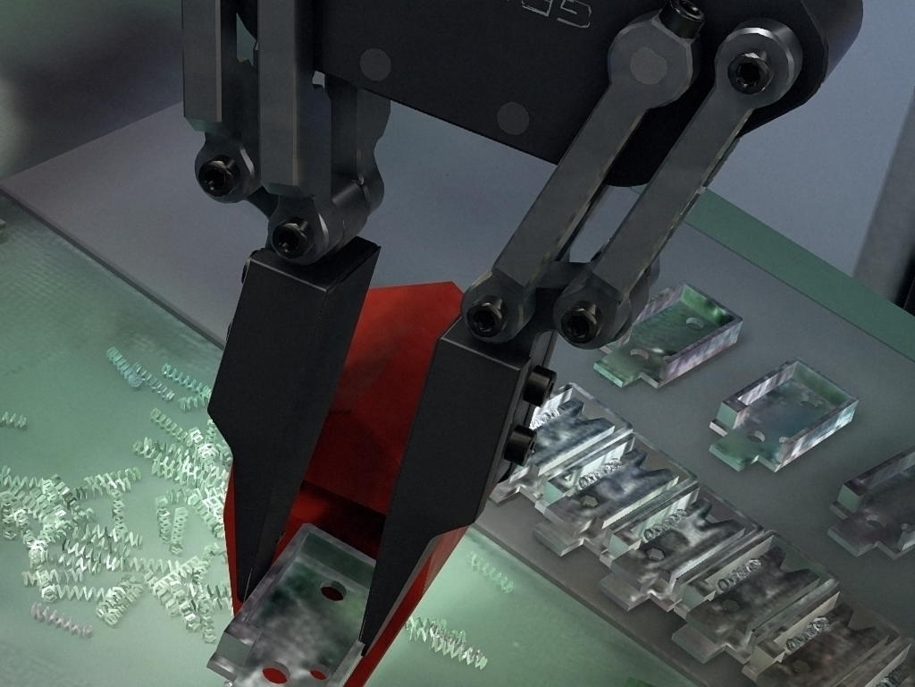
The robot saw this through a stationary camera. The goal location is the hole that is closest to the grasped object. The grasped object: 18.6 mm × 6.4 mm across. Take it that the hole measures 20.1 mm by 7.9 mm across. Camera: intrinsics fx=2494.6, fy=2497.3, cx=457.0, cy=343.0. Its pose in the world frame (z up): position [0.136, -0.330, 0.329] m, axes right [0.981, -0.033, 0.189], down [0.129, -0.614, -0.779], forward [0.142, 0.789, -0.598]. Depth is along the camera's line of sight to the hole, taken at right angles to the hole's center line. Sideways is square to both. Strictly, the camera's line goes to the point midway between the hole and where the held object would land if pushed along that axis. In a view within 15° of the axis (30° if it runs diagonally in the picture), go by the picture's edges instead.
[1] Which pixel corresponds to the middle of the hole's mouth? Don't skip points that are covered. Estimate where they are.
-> (329, 511)

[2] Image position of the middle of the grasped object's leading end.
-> (350, 563)

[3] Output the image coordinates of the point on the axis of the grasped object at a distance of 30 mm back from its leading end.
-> (269, 680)

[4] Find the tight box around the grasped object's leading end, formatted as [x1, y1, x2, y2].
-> [293, 520, 408, 605]

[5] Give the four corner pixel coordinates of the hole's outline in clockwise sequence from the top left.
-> (276, 467), (391, 517), (382, 554), (268, 505)

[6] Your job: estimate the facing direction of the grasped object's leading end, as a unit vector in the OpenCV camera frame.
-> [0.37, -0.50, 0.78]

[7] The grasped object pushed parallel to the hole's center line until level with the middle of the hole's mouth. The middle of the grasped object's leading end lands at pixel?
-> (362, 546)

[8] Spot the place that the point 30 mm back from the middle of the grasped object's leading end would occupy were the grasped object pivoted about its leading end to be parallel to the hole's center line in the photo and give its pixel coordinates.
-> (267, 680)

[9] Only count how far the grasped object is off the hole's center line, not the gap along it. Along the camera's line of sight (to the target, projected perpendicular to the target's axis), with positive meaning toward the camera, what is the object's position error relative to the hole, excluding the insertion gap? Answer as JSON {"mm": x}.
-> {"mm": -1.9}

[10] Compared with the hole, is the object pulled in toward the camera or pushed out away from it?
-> Pushed out

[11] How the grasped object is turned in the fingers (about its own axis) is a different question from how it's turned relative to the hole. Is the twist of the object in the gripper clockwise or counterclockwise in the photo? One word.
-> clockwise

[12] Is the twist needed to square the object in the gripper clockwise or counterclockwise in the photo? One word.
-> counterclockwise

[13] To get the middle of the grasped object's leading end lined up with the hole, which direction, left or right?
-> Left

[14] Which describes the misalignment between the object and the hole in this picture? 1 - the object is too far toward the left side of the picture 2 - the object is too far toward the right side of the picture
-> 2

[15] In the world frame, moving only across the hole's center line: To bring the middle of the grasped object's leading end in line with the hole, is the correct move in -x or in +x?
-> -x

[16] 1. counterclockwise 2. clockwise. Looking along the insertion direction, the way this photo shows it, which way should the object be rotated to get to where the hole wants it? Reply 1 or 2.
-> 1

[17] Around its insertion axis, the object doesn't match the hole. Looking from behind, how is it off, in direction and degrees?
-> Clockwise by 9°

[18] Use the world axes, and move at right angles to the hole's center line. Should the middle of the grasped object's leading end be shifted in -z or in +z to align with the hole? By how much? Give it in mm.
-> +z, 4.1 mm

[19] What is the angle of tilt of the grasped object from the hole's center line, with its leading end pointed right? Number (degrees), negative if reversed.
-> 0

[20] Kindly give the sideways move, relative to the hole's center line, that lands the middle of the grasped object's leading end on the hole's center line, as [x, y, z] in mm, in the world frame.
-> [-6.0, 2.7, 4.1]

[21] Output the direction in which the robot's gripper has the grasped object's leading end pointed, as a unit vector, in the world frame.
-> [0.41, 0.91, -0.01]
